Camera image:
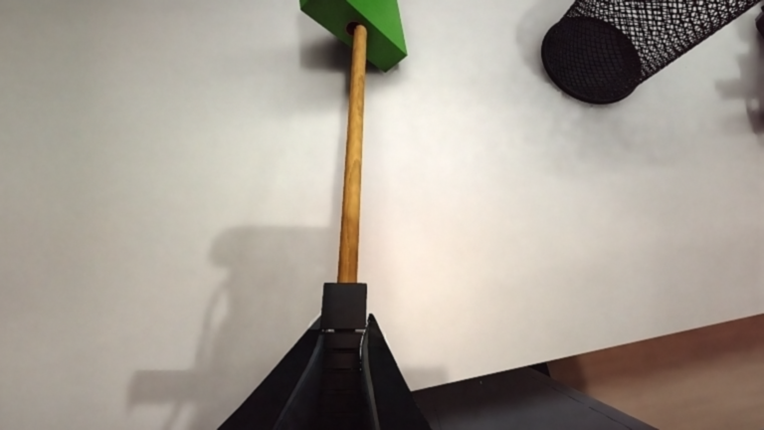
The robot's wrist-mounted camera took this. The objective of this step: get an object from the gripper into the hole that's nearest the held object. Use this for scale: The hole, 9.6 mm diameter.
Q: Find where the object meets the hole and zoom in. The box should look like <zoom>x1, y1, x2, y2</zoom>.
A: <zoom>320, 0, 420, 100</zoom>
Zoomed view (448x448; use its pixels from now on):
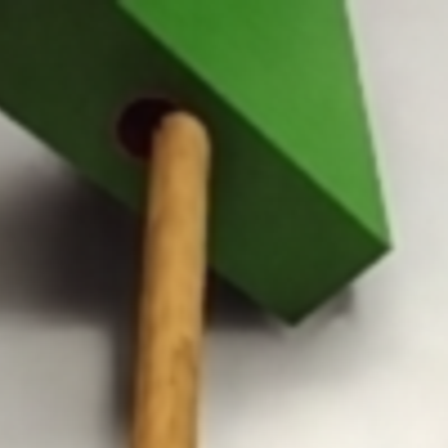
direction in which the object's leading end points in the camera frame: [0.00, -0.93, 0.37]
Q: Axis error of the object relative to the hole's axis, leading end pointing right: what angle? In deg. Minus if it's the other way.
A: 8
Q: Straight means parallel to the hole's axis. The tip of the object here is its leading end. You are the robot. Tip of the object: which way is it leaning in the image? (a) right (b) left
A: a
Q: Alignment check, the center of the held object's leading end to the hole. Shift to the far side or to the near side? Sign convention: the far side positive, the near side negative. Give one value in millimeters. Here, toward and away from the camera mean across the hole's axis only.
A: -1
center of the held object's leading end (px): (180, 137)
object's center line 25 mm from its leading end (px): (174, 262)
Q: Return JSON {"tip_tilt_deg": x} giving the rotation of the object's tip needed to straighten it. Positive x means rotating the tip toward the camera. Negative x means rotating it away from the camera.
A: {"tip_tilt_deg": 11}
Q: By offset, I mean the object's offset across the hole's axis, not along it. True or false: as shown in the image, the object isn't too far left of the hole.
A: True
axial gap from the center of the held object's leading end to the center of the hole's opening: 2 mm
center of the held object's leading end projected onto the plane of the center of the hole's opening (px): (179, 128)
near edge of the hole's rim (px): (146, 97)
